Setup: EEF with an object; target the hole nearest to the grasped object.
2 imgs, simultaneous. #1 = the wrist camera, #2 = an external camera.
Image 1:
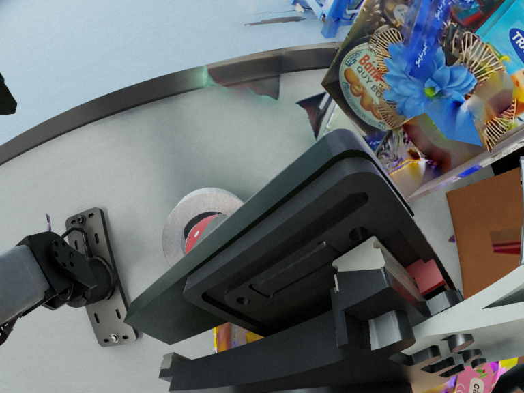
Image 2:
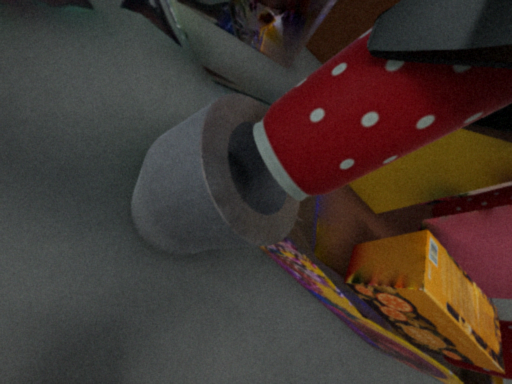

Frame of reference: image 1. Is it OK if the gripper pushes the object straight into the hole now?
No. Swing the object's tail end 17° left and 6° away from the camera, pivoting on its leading end. Move the object 1.0 mm left. Then slide it straight in.
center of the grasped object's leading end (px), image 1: [214, 247]
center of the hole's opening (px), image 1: [212, 243]
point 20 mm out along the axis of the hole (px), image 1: [213, 249]
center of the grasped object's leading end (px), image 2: [281, 161]
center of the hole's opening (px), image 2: [262, 167]
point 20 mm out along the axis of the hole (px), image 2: [290, 158]
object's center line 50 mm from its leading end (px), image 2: [365, 108]
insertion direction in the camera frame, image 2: [-0.77, 0.19, 0.61]
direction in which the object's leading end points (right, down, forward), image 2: [-0.78, 0.45, 0.44]
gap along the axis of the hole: 13.6 mm
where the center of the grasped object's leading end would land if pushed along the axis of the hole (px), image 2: [263, 167]
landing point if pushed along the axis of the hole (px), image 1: [213, 243]

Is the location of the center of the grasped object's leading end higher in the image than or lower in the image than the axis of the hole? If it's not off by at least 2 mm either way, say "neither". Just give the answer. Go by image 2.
neither
